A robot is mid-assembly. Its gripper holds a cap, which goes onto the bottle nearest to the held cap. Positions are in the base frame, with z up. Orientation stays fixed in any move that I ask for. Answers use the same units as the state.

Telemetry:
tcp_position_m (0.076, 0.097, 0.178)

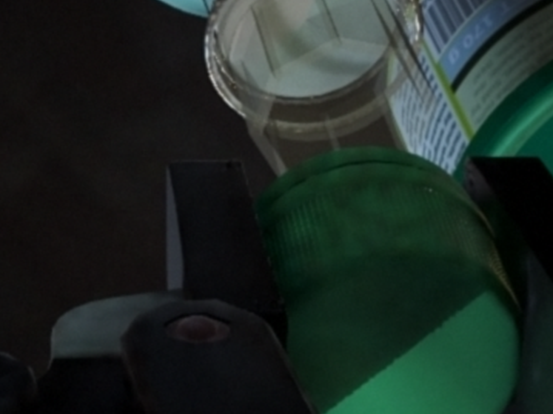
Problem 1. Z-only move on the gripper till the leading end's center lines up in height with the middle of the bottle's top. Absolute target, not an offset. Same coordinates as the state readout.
(0.076, 0.097, 0.157)

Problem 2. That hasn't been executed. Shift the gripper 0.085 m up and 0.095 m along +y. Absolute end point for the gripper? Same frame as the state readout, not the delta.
(0.076, 0.192, 0.263)
